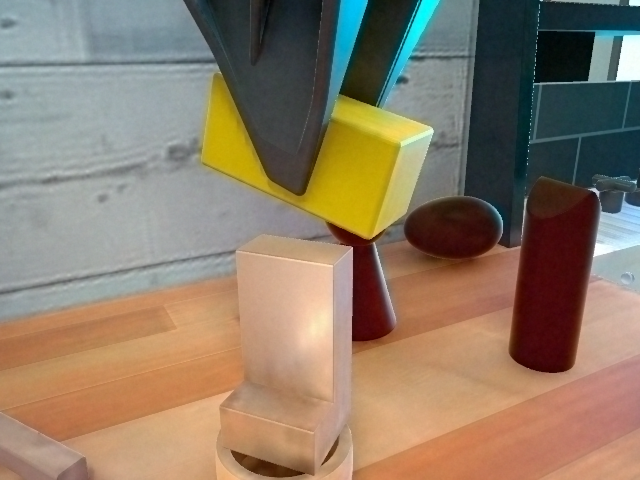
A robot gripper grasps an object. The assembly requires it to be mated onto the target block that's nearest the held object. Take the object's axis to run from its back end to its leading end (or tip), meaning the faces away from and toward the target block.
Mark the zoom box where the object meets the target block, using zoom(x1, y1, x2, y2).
zoom(240, 30, 550, 340)
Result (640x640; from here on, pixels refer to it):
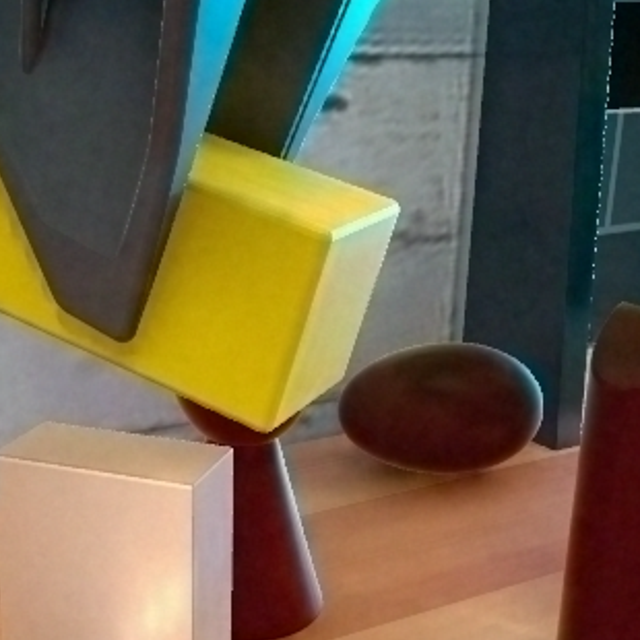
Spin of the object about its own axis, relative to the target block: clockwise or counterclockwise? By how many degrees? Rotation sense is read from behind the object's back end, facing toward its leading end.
Clockwise, 6°
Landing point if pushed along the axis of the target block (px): (132, 402)
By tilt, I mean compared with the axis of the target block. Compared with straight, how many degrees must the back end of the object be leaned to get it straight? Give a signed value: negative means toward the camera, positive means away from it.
+8°
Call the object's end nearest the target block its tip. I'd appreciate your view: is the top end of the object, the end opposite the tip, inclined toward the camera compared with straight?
Yes
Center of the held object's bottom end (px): (131, 329)
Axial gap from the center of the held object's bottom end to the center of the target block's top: 11 mm
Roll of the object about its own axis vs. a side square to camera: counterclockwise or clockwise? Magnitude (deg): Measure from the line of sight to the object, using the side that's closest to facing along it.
Clockwise, 26°
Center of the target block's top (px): (110, 450)
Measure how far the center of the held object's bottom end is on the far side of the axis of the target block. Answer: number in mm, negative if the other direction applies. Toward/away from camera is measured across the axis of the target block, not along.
21
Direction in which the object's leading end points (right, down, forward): [-0.23, 0.87, 0.44]
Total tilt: 16°
